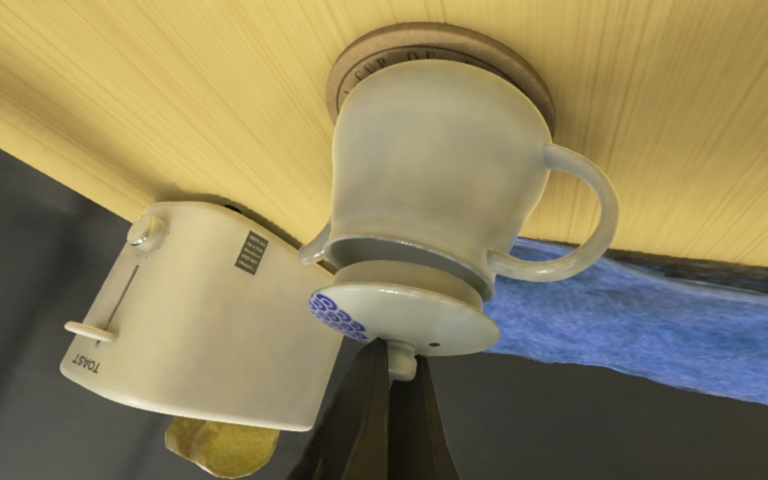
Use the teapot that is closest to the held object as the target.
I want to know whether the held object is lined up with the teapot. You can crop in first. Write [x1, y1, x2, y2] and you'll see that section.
[210, 120, 570, 480]
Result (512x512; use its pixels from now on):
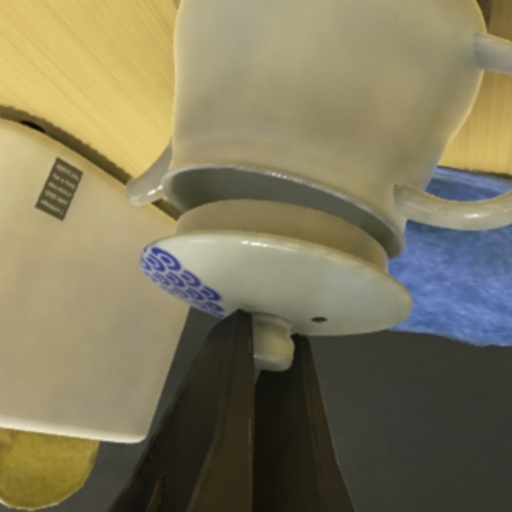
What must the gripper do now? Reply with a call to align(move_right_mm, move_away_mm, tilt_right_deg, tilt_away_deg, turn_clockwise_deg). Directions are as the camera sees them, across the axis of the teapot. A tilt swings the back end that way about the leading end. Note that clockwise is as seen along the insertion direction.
align(-1.9, 2.2, -5, 7, 0)
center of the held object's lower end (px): [279, 246]
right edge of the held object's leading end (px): [384, 267]
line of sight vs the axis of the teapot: 73 degrees
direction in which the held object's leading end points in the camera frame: [0.18, -0.86, 0.48]
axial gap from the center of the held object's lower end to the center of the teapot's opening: 6.6 mm
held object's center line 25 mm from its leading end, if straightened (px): [252, 350]
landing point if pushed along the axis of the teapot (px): [286, 221]
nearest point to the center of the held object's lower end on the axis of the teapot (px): [271, 246]
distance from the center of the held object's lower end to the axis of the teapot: 2.8 mm
